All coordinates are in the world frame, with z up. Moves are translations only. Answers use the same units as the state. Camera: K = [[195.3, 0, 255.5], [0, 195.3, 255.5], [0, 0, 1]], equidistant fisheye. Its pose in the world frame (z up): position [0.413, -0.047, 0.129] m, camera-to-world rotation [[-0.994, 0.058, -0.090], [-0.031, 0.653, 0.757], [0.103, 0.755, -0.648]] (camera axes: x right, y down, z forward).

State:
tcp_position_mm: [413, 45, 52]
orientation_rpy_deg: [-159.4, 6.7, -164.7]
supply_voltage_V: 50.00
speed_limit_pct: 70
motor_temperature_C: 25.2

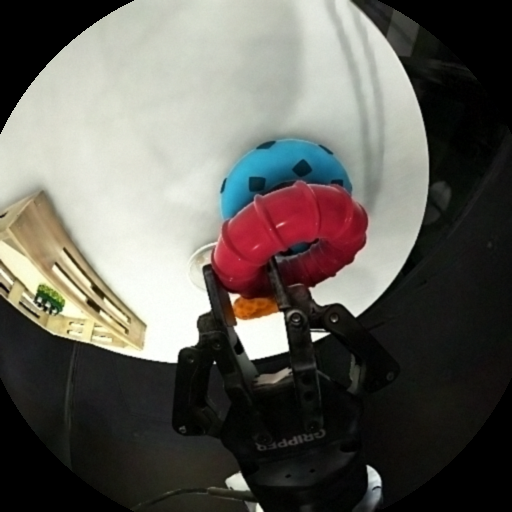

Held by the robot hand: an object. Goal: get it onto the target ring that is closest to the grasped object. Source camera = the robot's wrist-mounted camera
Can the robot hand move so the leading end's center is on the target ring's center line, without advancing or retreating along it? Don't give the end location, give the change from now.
[-7, -4, 0]
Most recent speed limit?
70%
